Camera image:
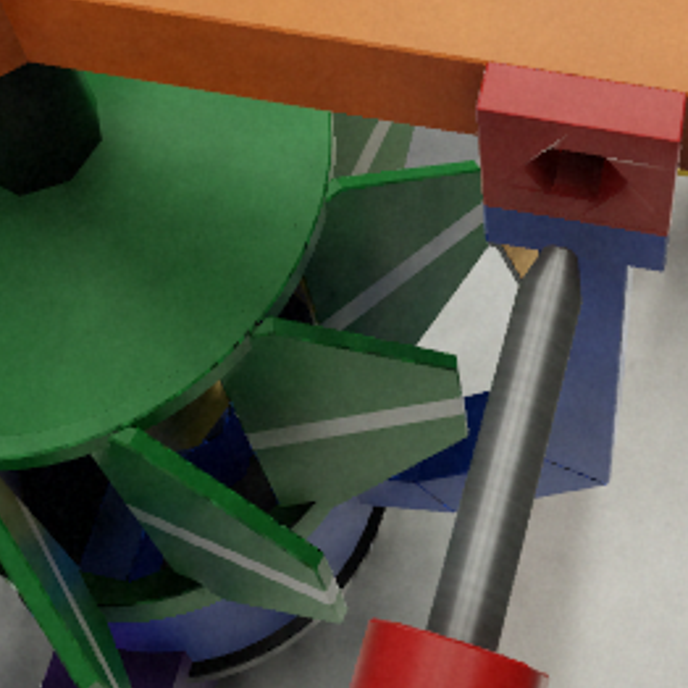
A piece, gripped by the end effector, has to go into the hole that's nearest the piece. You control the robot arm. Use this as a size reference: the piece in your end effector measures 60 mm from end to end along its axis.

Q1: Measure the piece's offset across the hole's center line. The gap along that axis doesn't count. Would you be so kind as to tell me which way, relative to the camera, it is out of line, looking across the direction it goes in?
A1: Away from the camera
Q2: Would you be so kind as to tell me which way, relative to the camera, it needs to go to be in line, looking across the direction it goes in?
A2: Toward the camera
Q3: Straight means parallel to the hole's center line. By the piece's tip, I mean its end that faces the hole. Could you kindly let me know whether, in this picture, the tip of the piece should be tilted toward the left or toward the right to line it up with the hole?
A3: The tip should be tilted toward the left.
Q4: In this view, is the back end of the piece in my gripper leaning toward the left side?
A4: Yes
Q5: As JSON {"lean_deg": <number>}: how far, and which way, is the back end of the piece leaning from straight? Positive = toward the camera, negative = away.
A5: {"lean_deg": -9}
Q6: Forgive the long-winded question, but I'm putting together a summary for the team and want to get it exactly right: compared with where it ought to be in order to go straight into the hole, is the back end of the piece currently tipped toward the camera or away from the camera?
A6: Away
